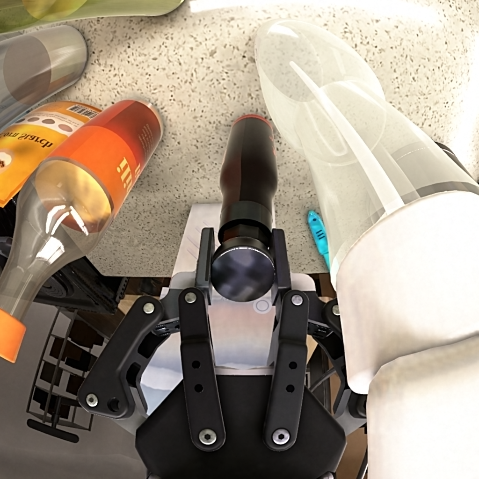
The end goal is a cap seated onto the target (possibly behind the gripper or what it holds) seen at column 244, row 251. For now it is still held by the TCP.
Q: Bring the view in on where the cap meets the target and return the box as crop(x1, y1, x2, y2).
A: crop(190, 190, 290, 290)
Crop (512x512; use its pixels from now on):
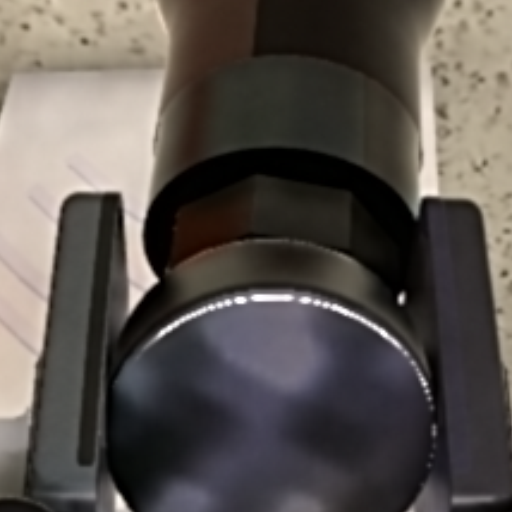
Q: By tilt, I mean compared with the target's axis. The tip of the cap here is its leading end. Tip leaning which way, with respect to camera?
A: Away from the camera.
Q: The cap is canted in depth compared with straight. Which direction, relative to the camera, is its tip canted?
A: Away from the camera
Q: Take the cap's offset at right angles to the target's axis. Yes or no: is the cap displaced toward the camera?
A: Yes
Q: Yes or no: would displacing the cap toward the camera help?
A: No
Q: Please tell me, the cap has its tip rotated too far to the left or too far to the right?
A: Too far to the left.
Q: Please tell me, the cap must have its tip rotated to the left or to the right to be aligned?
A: To the right.
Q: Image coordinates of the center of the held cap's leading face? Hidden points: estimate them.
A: x=268, y=381
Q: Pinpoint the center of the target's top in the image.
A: x=276, y=316
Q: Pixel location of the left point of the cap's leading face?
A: x=111, y=373
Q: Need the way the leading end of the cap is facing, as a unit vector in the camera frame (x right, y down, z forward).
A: [-0.01, -0.38, 0.92]
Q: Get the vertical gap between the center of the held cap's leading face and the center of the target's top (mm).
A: 11.0 mm
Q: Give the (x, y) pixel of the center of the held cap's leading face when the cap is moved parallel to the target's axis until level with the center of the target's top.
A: x=274, y=299
